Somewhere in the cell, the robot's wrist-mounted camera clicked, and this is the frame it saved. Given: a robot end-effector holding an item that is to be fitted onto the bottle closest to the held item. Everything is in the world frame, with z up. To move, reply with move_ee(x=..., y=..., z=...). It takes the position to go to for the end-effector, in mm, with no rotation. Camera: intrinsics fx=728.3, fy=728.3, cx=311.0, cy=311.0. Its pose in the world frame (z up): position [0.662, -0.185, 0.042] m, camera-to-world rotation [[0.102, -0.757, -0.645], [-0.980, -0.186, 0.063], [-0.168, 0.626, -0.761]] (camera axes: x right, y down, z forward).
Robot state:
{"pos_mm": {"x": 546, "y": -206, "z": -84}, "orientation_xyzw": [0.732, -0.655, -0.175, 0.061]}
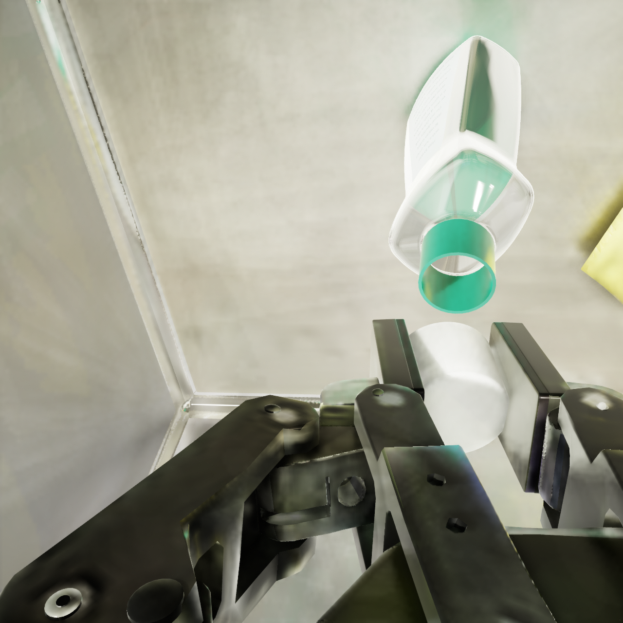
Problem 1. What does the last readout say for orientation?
[0.732, -0.655, -0.175, 0.061]
